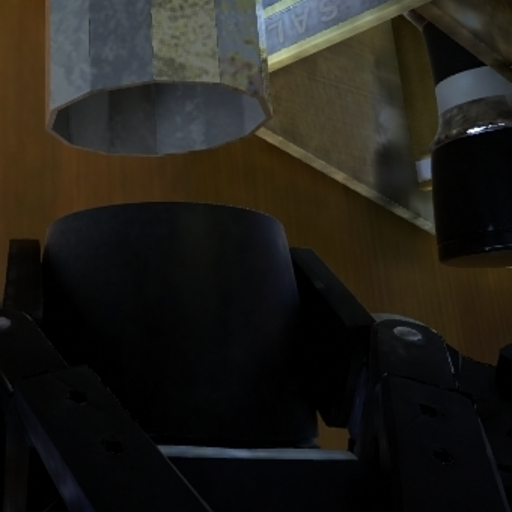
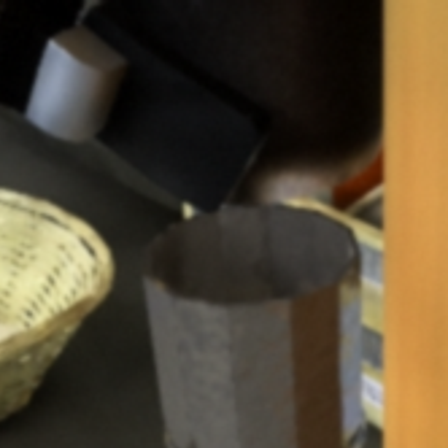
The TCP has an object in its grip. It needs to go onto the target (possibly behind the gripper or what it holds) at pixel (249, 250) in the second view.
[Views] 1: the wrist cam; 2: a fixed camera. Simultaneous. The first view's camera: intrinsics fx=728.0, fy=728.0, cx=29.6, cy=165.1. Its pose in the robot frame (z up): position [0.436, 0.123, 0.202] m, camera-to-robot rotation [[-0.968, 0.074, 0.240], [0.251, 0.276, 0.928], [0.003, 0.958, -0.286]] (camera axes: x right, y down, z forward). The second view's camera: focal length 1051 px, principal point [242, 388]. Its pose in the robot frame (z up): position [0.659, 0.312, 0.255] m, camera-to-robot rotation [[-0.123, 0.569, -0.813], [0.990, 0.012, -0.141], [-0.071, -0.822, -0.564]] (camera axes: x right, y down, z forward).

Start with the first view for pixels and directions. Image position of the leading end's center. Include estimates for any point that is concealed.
[161, 229]

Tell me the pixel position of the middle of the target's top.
[156, 124]

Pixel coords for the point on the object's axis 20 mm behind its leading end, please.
[164, 321]

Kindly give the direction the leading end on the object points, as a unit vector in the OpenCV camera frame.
[0.03, -0.95, 0.30]

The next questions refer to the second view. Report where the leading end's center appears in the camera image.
[262, 153]

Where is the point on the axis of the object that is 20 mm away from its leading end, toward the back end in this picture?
[253, 61]

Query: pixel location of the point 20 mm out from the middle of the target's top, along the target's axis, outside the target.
[243, 167]

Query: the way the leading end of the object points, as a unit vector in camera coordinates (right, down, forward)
[0.10, 0.81, 0.58]

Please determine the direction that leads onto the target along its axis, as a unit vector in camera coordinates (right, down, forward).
[0.07, 0.82, 0.56]

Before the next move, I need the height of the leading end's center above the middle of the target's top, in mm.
23.2 mm

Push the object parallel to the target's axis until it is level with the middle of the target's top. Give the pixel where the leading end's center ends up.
[268, 250]

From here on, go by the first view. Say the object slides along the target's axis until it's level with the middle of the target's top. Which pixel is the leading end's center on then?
[156, 130]

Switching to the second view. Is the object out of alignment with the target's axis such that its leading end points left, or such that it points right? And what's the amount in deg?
Right, 1°

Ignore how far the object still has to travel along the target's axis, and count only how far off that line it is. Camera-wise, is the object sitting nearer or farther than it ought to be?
nearer

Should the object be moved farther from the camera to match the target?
Yes
